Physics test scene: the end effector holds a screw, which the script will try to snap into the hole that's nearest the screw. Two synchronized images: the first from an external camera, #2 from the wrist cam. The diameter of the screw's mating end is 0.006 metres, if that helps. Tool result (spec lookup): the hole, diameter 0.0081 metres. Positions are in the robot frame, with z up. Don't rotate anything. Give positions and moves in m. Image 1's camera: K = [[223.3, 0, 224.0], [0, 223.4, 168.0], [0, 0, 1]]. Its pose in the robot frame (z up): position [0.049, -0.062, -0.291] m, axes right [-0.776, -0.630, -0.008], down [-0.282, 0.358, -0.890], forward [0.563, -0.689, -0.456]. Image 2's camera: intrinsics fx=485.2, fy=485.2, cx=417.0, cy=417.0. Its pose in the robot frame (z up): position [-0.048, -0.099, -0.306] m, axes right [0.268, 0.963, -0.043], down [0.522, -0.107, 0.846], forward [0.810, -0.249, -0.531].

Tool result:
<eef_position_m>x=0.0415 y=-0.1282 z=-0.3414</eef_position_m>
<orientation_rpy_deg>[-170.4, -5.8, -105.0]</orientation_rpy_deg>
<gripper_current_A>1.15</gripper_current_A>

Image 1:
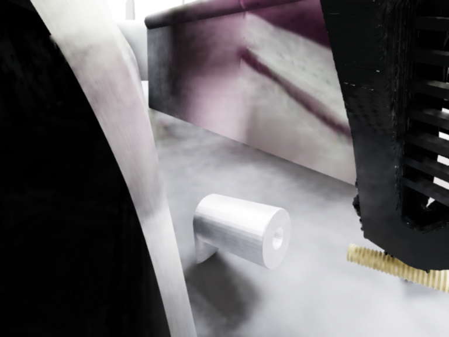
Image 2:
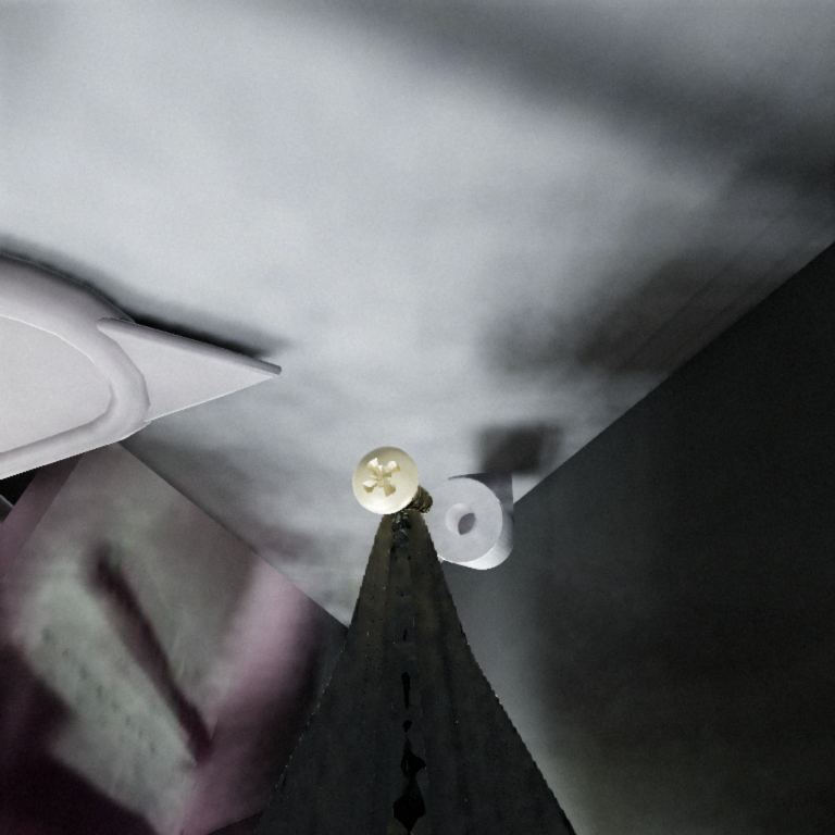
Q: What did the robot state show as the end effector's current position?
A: x=0.0415 y=-0.1282 z=-0.3414
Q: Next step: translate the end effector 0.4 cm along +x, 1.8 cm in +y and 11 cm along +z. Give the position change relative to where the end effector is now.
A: x=0.0040 y=0.0180 z=0.1100
